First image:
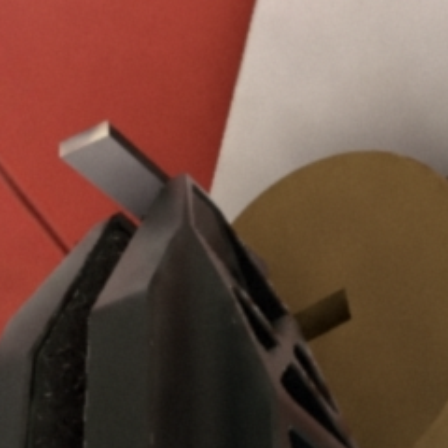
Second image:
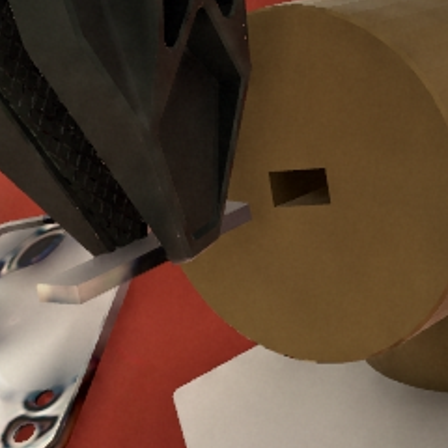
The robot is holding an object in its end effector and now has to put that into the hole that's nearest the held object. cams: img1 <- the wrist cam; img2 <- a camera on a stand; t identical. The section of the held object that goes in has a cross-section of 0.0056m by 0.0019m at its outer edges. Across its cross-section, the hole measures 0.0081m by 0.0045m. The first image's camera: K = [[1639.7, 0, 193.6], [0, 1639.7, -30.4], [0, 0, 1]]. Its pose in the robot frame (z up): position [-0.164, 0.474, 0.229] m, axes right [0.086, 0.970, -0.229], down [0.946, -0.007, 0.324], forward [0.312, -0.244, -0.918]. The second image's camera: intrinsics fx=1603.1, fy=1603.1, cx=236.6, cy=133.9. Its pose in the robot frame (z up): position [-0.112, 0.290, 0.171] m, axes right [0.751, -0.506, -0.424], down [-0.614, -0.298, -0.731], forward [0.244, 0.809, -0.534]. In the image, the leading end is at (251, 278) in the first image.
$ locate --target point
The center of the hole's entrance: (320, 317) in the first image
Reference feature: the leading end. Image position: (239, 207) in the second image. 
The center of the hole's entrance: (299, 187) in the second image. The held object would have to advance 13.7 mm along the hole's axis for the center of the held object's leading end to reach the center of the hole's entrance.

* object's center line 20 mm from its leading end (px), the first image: (149, 190)
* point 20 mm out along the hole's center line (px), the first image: (218, 251)
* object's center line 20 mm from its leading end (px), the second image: (126, 260)
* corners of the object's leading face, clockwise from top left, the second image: (221, 199), (253, 199), (256, 215), (224, 215)
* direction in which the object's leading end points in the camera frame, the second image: [0.59, -0.24, 0.77]
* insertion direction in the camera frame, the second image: [0.54, -0.18, 0.82]
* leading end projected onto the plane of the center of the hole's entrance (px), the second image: (300, 183)
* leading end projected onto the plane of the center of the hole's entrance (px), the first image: (319, 322)
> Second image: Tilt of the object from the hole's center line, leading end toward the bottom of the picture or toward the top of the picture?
up
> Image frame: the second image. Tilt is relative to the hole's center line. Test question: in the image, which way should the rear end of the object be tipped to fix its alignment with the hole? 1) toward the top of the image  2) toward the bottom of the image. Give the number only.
1
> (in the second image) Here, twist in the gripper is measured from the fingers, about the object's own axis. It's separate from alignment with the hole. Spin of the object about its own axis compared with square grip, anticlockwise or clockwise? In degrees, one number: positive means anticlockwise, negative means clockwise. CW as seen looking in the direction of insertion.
-2
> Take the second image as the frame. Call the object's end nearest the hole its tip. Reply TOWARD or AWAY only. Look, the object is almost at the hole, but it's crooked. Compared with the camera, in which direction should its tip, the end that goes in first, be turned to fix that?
AWAY
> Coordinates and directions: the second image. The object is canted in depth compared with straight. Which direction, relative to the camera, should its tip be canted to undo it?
Away from the camera
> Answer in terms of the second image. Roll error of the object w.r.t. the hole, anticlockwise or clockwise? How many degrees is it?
clockwise, 1 deg
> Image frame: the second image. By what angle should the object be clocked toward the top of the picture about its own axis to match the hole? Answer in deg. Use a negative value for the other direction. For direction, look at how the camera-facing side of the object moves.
1
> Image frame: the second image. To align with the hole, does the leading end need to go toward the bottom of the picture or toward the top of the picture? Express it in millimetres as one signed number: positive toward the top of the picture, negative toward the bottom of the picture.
-0.4
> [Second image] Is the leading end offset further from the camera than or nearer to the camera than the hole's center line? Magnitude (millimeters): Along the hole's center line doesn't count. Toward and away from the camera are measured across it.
nearer, 0.4 mm
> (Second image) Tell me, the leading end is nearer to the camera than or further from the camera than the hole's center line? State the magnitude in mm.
nearer, 0.4 mm
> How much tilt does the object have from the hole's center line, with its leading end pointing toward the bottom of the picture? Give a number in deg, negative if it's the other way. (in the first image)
5
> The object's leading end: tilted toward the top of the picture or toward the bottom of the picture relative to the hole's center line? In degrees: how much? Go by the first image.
down, 5 deg
